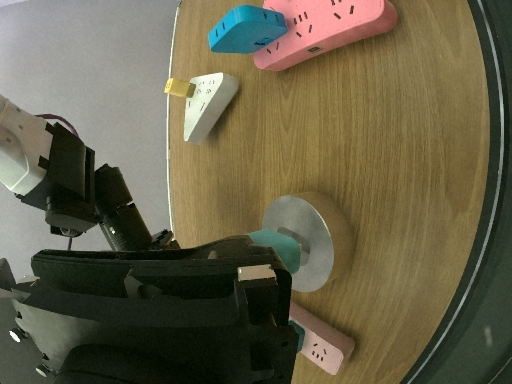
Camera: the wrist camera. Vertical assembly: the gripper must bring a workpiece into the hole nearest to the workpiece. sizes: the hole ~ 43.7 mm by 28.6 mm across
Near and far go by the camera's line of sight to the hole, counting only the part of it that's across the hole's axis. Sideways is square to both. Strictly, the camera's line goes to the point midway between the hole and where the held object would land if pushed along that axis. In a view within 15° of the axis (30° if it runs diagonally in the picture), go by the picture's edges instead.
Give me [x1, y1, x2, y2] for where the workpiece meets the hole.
[200, 170, 340, 310]
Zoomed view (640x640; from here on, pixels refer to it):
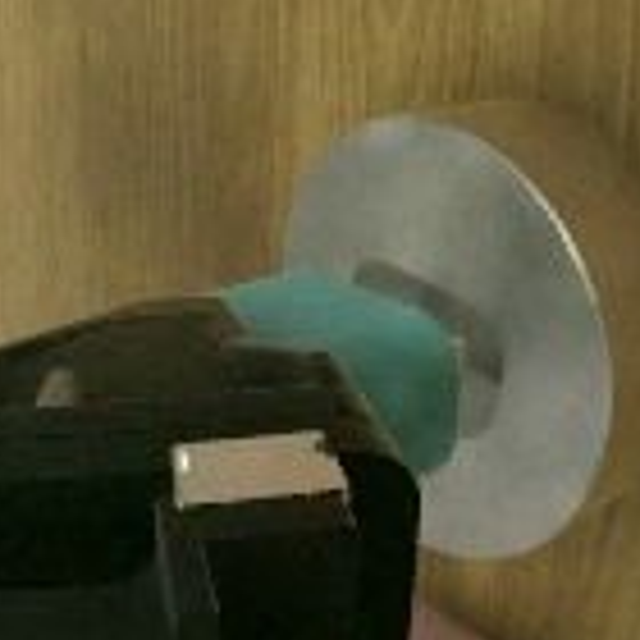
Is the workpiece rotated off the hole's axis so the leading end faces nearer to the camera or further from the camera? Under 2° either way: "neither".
neither
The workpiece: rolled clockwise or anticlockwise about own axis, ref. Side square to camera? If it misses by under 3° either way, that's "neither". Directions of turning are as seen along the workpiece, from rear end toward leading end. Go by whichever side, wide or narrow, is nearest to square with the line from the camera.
Clockwise
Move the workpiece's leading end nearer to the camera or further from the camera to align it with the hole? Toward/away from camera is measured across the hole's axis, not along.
Further
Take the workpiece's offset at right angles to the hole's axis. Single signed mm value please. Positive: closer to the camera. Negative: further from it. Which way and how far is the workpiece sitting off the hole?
22
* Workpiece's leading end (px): (436, 341)
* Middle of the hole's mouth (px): (419, 347)
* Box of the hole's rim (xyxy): [347, 259, 503, 437]
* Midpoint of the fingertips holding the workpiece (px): (128, 407)
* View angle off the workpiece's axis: 49°
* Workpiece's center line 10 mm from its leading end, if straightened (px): (394, 356)
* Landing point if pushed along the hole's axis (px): (492, 320)
